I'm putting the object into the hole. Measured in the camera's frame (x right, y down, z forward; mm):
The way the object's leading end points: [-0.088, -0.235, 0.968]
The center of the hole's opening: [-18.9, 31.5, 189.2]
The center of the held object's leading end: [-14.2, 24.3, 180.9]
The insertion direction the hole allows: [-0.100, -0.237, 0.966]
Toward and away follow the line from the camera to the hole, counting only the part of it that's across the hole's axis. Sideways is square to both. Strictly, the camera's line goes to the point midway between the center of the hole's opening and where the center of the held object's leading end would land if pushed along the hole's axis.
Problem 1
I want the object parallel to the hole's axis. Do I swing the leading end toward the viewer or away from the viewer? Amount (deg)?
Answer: 0°

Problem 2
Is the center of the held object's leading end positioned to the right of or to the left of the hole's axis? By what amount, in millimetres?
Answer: right, 4.1 mm

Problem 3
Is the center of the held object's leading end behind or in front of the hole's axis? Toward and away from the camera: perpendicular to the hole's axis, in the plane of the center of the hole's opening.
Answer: in front

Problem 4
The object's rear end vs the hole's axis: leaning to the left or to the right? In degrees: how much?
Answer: left, 1°
